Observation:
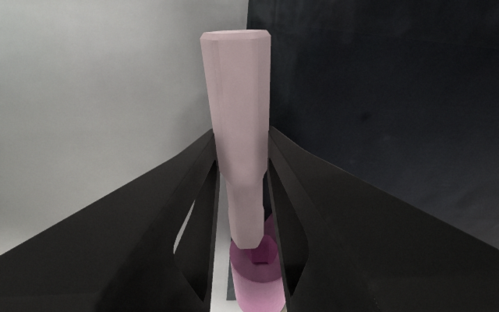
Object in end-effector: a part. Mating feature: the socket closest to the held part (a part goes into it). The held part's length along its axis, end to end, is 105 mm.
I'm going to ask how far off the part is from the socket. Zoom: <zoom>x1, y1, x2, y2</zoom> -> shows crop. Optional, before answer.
<zoom>130, 112, 330, 312</zoom>
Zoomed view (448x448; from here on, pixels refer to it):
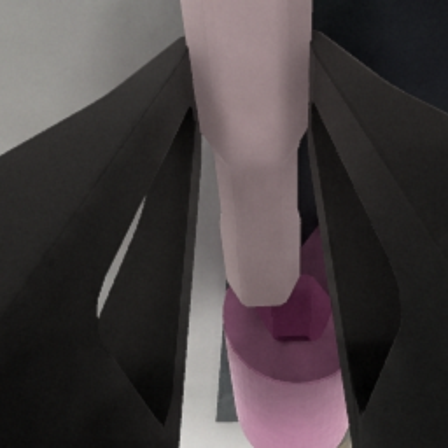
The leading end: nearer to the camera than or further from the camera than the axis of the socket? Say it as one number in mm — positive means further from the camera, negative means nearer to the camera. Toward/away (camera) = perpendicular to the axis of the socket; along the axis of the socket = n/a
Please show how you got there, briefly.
Leading end at (263, 278), socket at (294, 306)
Gap along the axis ≈ 9.3 mm
Pushed straight in, it lands at (264, 298)
Its miss has a component of 8.5 px further from the camera
Scale that way ≈ 3.42 px/mm
Offset = 8.5 / 3.42 = 2.5 mm
So: 2.5
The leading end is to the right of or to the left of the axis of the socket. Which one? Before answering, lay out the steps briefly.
Leading end at (263, 278), socket at (294, 306)
Gap along the axis ≈ 9.3 mm
Pushed straight in, it lands at (264, 298)
Its miss has a component of 30.0 px to the left
Scale that way ≈ 3.64 px/mm
Offset = 30.0 / 3.64 = 8.2 mm
So: Left
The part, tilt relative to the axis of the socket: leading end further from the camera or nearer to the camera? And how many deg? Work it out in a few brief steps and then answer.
If it were straight, the part would be seen about 33° from end-on
It's seen about 35° from end-on
Its back end leans 35 - 33 = 2° further from the camera, so its leading end points nearer to the camera
So: 2 degrees nearer
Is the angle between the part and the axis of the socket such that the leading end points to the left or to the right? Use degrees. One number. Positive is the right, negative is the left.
0
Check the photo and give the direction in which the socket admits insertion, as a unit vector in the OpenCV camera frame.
[0.03, 0.81, 0.58]
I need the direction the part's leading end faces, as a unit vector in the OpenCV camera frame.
[0.03, 0.83, 0.55]
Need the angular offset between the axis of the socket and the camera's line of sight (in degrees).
30
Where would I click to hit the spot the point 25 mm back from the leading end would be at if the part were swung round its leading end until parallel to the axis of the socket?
(260, 215)
